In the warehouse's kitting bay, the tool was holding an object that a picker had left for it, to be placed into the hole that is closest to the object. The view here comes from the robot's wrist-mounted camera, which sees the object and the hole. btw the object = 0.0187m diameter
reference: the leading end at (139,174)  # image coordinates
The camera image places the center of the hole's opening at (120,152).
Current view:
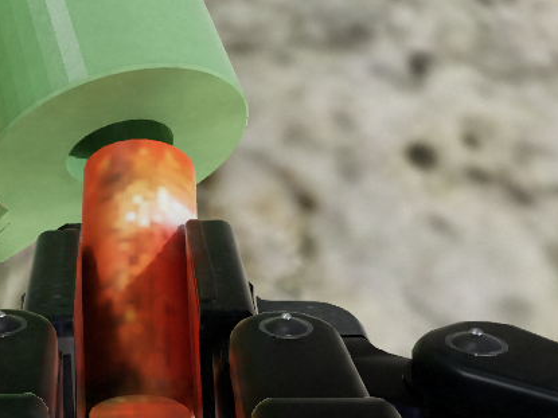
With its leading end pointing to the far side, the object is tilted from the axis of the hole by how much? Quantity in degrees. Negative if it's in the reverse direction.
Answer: 8
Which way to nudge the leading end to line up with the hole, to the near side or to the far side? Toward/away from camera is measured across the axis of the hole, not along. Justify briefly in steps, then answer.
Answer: Leading end at (139,174), hole at (120,152)
Gap along the axis ≈ 12.7 mm
Pushed straight in, it lands at (119,113)
Its miss has a component of 37.7 px to the near side
Scale that way ≈ 2.92 px/mm
Offset = 37.7 / 2.92 = 12.9 mm
So: Far side
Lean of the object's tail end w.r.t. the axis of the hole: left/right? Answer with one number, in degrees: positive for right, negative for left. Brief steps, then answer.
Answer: Leading end at (139,174)
30 mm back along its center line: (139,342)
If it were straight, that would be at (194,343)
The difference has a component of 51.7 px left
At about 6.82 px/mm, that's 51.7 / 6.82 = 7.6 mm
Its tail end leans asin(7.6 / 30) = 15° that way, so its leading end points right
So: -15
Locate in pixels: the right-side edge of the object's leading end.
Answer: (194,167)
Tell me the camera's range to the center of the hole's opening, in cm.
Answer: 17.6 cm
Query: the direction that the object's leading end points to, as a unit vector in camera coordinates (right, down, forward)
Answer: [0.01, -0.71, 0.71]
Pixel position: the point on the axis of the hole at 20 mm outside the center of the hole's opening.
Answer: (150,247)
